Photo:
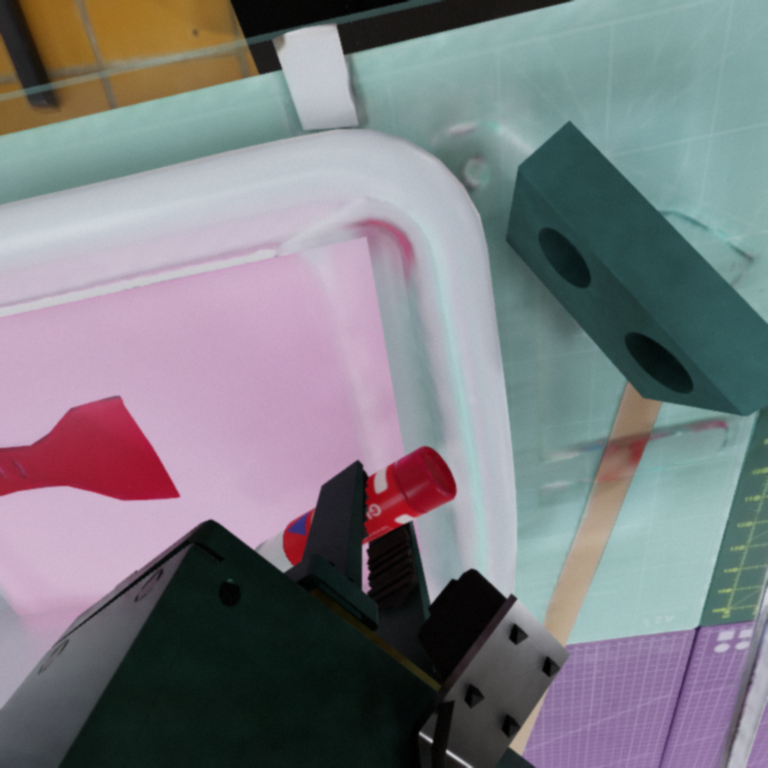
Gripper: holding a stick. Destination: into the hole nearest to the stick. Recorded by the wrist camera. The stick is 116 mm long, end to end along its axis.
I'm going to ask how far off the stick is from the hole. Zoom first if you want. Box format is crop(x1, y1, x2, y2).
crop(320, 160, 760, 600)
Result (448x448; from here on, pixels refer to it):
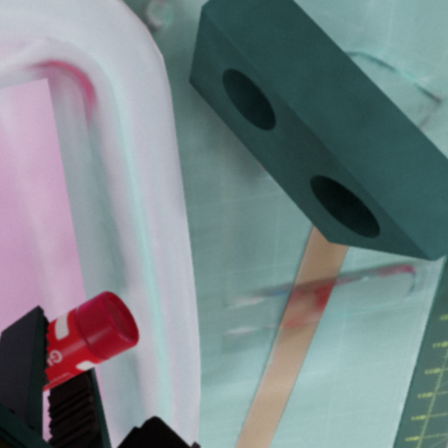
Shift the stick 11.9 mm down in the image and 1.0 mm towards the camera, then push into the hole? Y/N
No. Swing the stick's tail end 3 degrees down in the image and 4 degrees towards the camera, pivoting on its leading end. Then make that move, and guide it straight in.
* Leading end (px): [121, 316]
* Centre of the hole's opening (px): [342, 206]
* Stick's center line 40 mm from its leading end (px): [55, 356]
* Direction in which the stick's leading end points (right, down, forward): [0.75, -0.57, -0.33]
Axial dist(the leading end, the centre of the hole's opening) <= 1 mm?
No
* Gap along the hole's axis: 93.5 mm
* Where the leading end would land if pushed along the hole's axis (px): [316, 182]
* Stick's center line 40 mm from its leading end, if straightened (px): [55, 361]
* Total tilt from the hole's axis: 5 degrees
